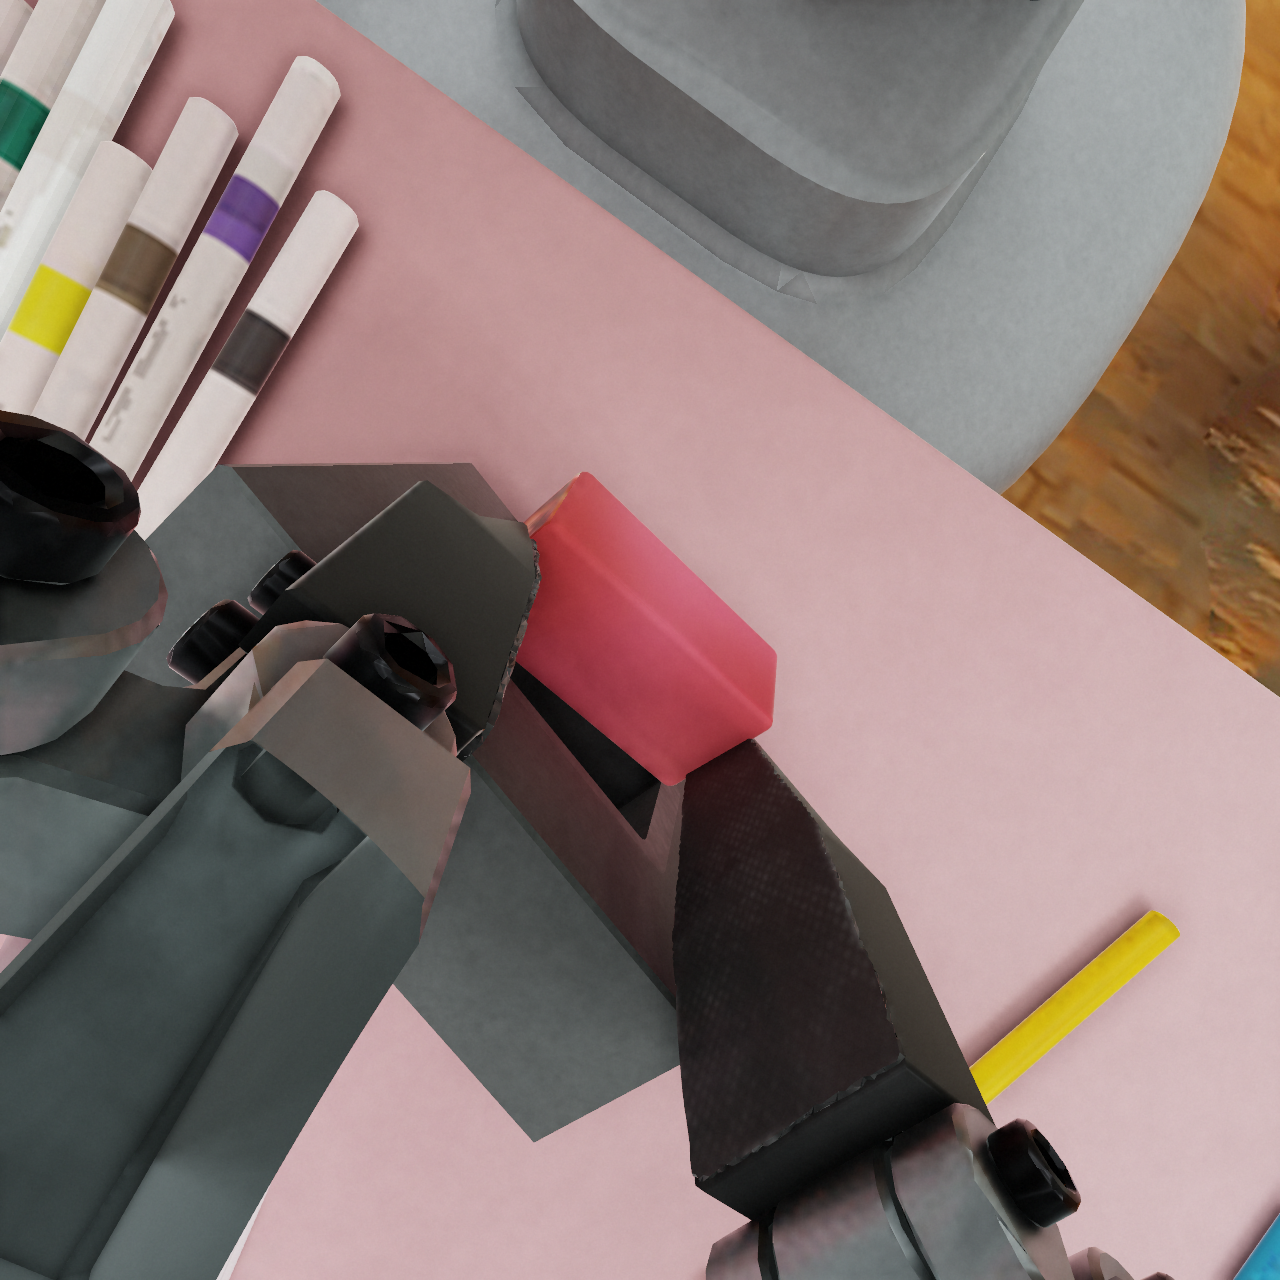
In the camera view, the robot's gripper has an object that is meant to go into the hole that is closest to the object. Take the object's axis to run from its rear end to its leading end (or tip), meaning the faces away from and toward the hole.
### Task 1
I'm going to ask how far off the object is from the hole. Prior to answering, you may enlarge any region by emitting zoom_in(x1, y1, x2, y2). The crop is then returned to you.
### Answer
zoom_in(320, 430, 820, 930)
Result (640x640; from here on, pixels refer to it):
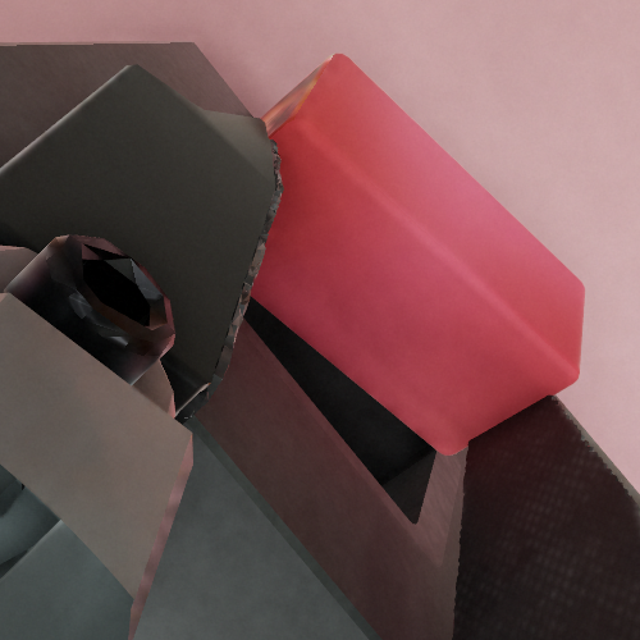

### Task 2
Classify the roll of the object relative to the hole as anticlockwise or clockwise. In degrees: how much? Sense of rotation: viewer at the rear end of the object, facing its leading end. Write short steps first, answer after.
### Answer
Across its leading end, its midline runs from x=193, y=190 to x=457, y=413
Matched to the hole, that would run from x=215, y=170 to x=446, y=440
So it's rolled about 15° anticlockwise
So: 15° anticlockwise

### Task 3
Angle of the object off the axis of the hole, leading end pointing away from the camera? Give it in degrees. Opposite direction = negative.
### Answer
17

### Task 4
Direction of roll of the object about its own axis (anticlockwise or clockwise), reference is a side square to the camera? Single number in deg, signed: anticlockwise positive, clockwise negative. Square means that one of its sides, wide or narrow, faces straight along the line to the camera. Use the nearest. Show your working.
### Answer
Across its leading end, its midline runs from x=193, y=190 to x=457, y=413
Square to the camera, that would run from x=224, y=166 to x=440, y=448
So it's rolled about 19° anticlockwise
So: 19

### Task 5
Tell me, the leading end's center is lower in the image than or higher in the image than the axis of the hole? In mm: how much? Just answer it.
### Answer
0.4 mm higher
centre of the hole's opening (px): x=306, y=332
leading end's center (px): x=332, y=307
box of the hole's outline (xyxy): [139, 163, 439, 528]
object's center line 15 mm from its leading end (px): x=424, y=237
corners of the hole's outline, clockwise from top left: x=139, y=190, x=213, y=163, x=439, y=444, x=415, y=528
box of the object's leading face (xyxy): [163, 153, 466, 463]
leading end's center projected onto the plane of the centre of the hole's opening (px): x=304, y=329
